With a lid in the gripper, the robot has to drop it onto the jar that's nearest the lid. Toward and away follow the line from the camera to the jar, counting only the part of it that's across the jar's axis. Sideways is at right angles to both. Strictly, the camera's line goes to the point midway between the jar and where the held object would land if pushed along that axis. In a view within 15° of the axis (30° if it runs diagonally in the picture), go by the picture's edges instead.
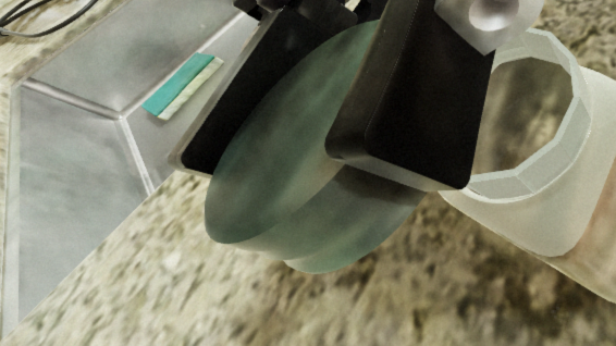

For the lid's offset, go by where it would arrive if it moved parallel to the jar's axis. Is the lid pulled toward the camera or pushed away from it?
pushed
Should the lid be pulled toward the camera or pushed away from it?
pulled
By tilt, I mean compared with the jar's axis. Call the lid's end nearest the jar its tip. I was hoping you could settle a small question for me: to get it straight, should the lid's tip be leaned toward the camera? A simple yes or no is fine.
No
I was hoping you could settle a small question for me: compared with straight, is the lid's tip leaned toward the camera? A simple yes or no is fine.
Yes
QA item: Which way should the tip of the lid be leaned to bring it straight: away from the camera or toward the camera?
The tip should be leaned 12° away from the camera.
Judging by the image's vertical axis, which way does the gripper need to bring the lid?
Up
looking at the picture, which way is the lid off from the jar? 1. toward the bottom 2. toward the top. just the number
1
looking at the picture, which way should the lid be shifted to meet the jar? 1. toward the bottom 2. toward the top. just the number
2
